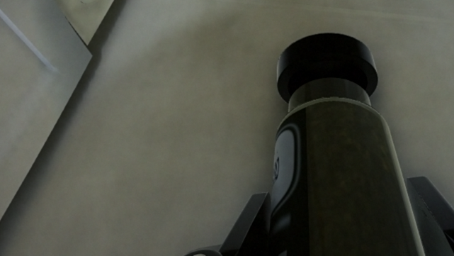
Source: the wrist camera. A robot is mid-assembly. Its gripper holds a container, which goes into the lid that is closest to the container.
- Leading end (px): (329, 107)
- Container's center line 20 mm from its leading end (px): (333, 150)
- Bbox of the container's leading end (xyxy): [288, 77, 370, 133]
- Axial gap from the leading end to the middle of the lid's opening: 8.3 mm
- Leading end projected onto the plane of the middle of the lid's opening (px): (327, 90)
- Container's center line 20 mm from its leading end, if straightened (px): (334, 154)

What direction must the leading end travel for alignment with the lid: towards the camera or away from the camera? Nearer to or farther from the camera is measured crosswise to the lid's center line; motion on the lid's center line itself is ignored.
Towards

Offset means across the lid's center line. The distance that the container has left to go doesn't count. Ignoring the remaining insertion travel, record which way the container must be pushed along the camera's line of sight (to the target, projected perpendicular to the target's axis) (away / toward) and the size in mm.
Toward, 3.1 mm

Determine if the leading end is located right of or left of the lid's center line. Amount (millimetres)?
0.3 mm left

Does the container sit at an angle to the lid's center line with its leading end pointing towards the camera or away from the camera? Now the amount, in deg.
9 degrees away
